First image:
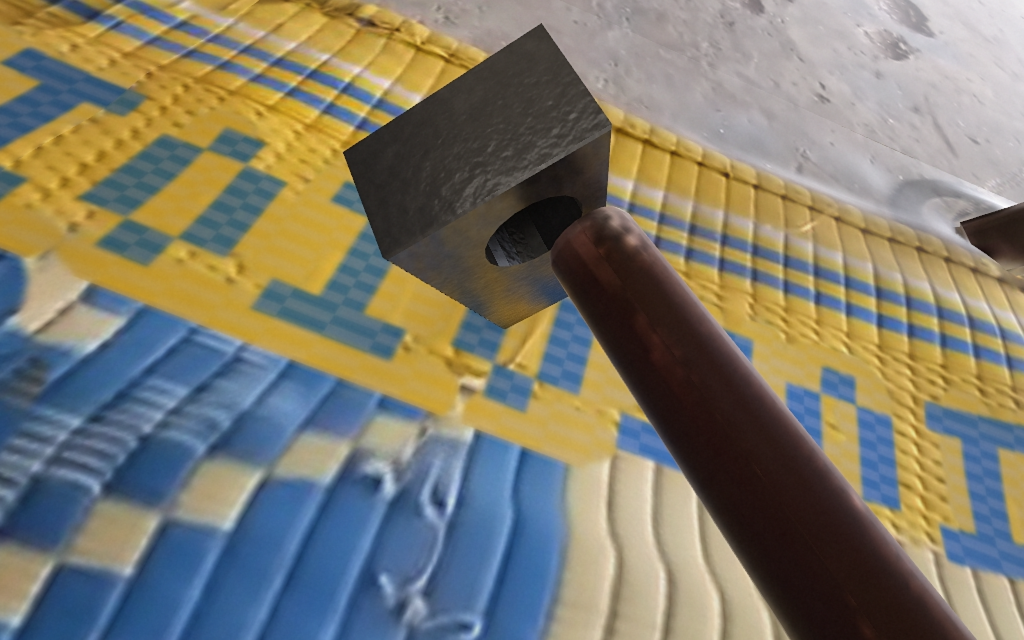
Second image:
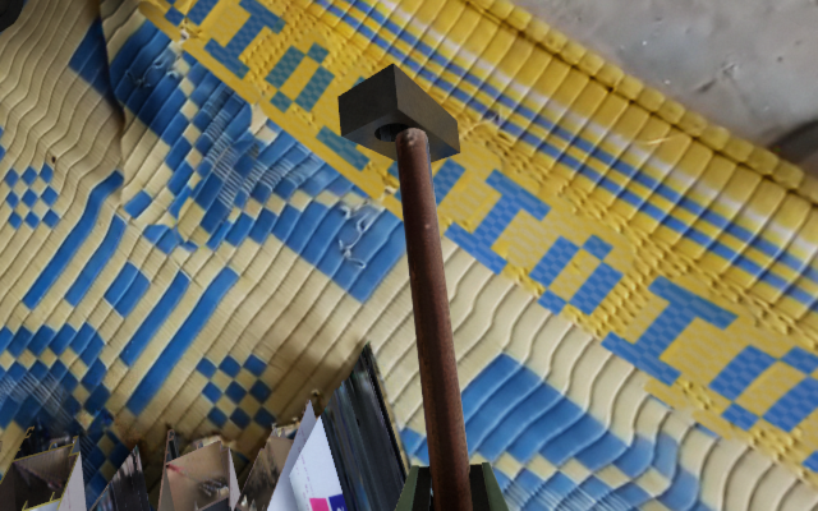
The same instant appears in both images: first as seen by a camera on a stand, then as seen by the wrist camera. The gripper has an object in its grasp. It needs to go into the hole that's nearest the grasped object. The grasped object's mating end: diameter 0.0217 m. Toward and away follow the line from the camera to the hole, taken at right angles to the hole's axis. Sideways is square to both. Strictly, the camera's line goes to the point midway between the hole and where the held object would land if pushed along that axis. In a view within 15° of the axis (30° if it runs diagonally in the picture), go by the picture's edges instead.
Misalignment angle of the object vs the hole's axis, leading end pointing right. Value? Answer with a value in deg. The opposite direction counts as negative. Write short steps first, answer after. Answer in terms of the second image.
Leading end at (410, 137)
50 mm back along its center line: (419, 208)
If it were straight, that would be at (418, 210)
The difference has a component of 0.8 px right
At about 1.55 px/mm, that's 0.8 / 1.55 = 0.5 mm
Its back end leans asin(0.5 / 50) = 1° that way, so its leading end points left
So: -1
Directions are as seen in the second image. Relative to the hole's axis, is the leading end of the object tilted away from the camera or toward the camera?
away
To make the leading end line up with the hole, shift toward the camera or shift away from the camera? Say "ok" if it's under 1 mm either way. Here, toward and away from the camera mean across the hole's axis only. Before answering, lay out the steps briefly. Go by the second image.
The second image: leading end at (410, 137), hole at (393, 133)
The first image: leading end at (585, 238), hole at (534, 235)
Let g be the gap along the axis, d the offset away from the second image's camera, and s the offset to the right in the second image
s ≈ 11.3 mm
In the second image it looks 3.5 mm out along the axis: 0.89 g + 0.45 d - 0.01 s = 3.5
In the first image it looks 10.4 mm across the axis (right is positive): -0.58 d + 0.81 s = 10.4
Solving: g = 5.1 mm, d = -2.2 mm
So: away
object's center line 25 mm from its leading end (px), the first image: (645, 322)
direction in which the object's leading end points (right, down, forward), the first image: [-0.45, -0.82, 0.35]
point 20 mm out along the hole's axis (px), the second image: (396, 161)
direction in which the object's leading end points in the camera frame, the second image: [-0.11, -0.98, 0.18]
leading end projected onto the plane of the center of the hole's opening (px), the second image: (410, 129)
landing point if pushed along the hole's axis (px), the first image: (575, 221)
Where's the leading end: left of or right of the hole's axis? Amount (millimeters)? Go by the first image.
right, 10.1 mm
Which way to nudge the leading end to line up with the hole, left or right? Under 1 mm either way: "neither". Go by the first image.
left
